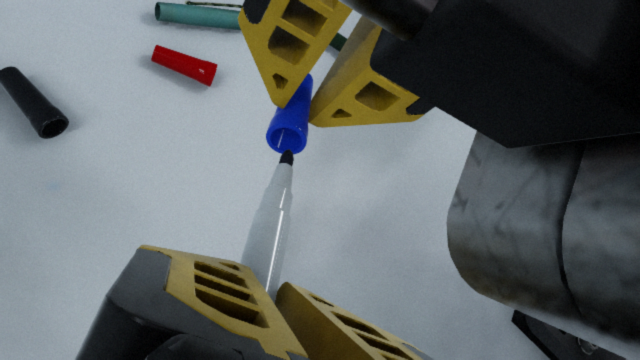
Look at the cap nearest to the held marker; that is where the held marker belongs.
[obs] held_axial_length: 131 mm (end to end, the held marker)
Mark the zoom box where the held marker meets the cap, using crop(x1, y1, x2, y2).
crop(220, 110, 320, 210)
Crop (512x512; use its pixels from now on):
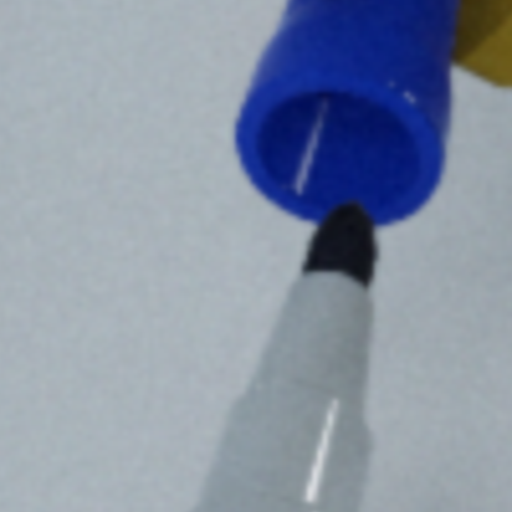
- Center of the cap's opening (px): (338, 155)
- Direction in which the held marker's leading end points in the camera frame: [0.12, -0.74, 0.66]
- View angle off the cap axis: 43°
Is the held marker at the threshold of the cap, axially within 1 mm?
Yes
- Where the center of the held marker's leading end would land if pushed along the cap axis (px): (355, 201)
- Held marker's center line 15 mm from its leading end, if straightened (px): (315, 371)
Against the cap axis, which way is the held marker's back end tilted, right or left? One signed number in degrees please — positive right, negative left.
0
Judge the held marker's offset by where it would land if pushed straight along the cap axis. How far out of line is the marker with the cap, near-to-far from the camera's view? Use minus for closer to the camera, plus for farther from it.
+3.7 mm
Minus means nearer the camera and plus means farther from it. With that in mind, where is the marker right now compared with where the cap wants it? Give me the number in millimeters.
+3.7 mm
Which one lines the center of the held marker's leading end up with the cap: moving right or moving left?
Left
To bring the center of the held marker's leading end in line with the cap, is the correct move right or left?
Left
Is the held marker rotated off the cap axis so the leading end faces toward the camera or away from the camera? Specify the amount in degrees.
Toward, 1°
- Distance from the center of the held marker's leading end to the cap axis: 4.1 mm
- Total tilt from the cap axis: 1°
